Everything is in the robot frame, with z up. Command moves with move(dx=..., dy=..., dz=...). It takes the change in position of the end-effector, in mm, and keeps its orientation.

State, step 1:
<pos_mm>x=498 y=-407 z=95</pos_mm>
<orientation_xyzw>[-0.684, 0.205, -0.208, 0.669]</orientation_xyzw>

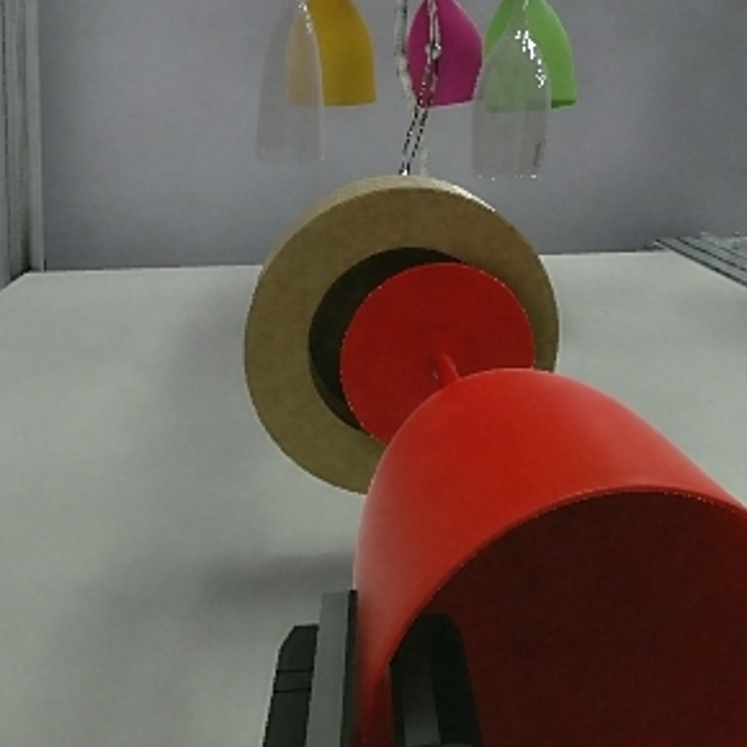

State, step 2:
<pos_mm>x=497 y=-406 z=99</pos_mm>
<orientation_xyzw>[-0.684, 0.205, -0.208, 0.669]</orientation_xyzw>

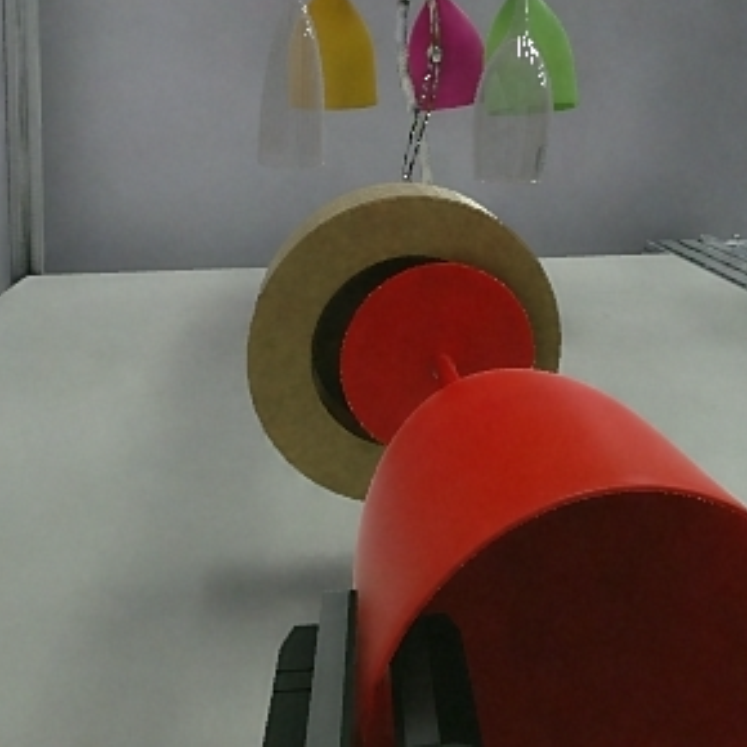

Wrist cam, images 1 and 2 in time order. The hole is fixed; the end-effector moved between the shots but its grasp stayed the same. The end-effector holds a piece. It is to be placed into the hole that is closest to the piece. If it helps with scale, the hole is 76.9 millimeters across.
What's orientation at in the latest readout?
[-0.684, 0.205, -0.208, 0.669]
